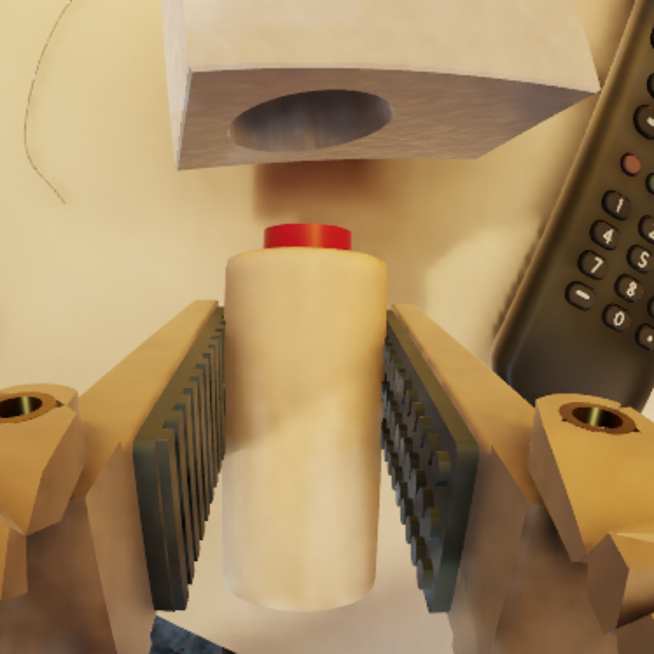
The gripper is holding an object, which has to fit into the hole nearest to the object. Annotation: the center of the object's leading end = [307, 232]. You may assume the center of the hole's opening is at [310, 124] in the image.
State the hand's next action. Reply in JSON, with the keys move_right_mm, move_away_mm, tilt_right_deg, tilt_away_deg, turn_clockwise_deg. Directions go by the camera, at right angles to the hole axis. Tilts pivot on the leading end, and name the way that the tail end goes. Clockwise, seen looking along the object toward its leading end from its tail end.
{"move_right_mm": 3.0, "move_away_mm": -1.5, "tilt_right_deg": 9, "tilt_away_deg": 1, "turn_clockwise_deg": 0}

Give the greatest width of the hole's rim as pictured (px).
168 px

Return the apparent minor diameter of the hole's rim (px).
58 px

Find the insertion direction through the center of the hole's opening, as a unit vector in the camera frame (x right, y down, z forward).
[-0.13, -0.98, -0.12]

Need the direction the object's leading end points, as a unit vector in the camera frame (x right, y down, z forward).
[0.03, -0.99, -0.10]

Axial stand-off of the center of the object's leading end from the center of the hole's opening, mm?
17.7 mm

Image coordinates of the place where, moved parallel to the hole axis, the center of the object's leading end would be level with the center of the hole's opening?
[293, 129]

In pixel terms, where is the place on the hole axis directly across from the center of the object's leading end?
[326, 228]
